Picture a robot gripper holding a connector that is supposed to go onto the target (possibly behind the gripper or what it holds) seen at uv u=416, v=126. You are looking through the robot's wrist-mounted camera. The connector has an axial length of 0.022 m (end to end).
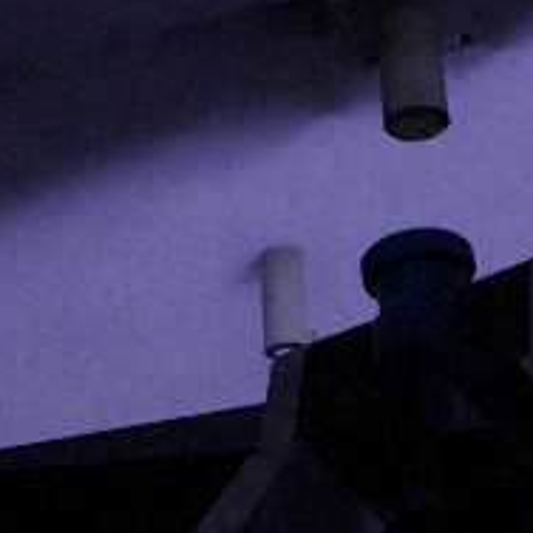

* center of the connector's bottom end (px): (416, 256)
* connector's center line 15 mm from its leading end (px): (432, 367)
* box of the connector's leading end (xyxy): [359, 225, 472, 285]
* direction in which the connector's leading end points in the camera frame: [-0.11, -0.86, 0.50]
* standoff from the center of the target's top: 17.8 mm
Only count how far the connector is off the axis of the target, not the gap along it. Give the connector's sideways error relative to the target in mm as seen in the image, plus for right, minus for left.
-1.6 mm
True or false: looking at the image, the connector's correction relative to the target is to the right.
True
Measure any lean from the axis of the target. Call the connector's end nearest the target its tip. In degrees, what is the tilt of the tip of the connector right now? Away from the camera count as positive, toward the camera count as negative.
+7°
